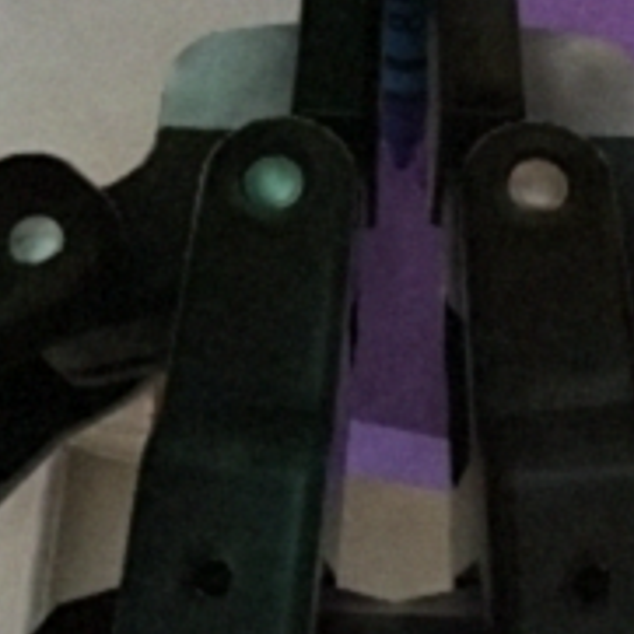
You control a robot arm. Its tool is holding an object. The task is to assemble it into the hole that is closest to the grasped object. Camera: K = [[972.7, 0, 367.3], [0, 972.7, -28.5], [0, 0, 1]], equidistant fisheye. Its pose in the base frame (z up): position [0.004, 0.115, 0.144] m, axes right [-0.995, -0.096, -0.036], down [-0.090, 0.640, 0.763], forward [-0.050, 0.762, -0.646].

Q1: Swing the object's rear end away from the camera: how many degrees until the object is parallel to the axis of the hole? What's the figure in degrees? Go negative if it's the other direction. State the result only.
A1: -8
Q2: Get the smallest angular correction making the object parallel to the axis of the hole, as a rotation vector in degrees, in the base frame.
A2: [-8, -1, 4]
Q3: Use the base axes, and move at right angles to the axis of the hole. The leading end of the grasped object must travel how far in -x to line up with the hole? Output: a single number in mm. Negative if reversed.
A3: 6
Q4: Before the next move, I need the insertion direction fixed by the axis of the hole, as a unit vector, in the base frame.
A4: [-0.18, 0.98, 0.00]
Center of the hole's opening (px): (443, 169)
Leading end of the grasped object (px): (400, 165)
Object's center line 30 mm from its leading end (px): (406, 17)
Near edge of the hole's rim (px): (445, 196)
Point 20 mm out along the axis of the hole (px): (440, 95)
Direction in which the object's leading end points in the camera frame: [0.00, 0.75, 0.67]
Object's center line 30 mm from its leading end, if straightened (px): (387, 43)
